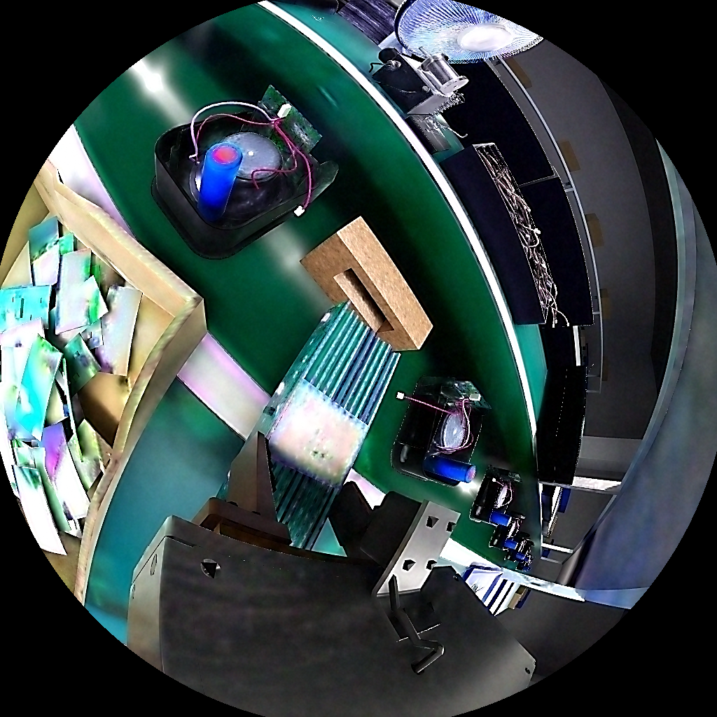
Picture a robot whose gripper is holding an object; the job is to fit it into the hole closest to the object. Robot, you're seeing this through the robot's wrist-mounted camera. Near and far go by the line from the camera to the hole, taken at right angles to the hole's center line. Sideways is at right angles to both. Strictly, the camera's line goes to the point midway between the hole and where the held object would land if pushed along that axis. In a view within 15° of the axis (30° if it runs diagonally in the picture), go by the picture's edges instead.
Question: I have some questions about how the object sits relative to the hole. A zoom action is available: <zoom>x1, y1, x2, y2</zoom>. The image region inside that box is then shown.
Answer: <zoom>180, 220, 560, 600</zoom>
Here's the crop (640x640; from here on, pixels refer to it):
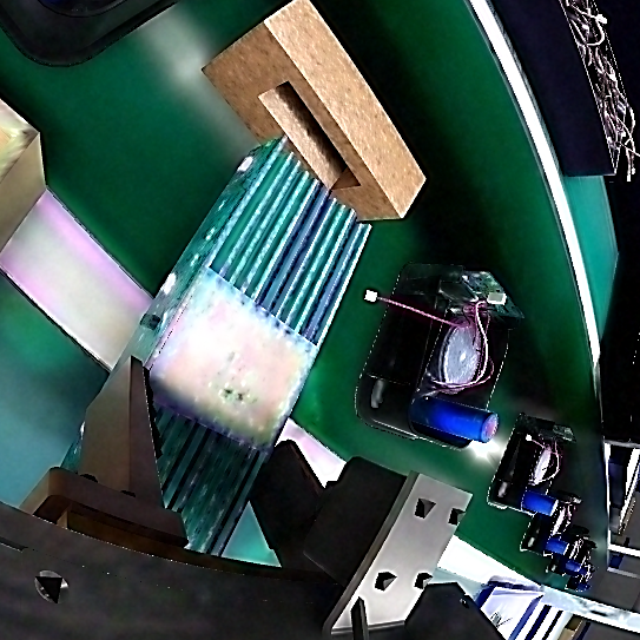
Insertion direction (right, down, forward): [0.55, -0.71, 0.44]
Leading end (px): (314, 187)
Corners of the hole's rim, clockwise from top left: (257, 96), (288, 80), (363, 185), (328, 190)

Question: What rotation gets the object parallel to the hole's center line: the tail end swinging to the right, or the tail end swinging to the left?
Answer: Left
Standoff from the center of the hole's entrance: 21.7 mm

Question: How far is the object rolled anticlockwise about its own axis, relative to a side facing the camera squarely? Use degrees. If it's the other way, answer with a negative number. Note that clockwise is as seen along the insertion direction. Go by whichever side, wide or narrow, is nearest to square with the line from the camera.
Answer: -31
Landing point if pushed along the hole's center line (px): (338, 157)
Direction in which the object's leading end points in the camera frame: [0.41, -0.79, 0.45]
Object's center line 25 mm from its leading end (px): (290, 232)
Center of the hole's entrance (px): (310, 140)
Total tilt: 9°
